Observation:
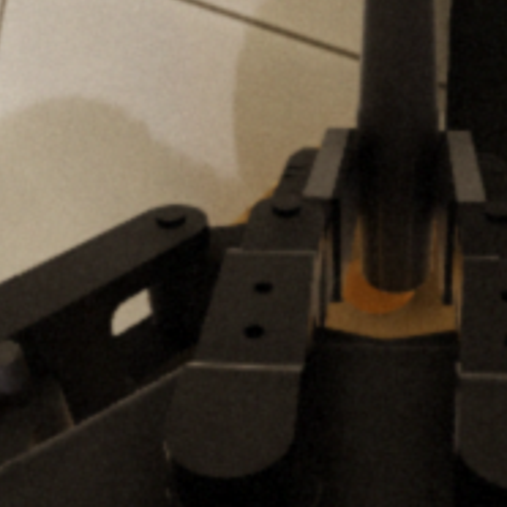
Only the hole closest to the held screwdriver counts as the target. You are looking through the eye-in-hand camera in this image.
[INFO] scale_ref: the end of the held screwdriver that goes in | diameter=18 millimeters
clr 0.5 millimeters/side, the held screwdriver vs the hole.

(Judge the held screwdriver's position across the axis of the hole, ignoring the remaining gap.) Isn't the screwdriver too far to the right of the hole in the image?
Yes

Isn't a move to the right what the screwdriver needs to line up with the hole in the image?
No

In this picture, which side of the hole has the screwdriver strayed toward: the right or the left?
It has strayed toward the right.

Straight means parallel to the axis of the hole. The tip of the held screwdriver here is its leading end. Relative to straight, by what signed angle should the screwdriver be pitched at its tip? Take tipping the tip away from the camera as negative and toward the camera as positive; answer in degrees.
-7°

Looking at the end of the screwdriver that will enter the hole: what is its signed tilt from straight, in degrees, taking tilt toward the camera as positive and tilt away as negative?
7°

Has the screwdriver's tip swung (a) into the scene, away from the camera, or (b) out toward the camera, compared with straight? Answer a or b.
b
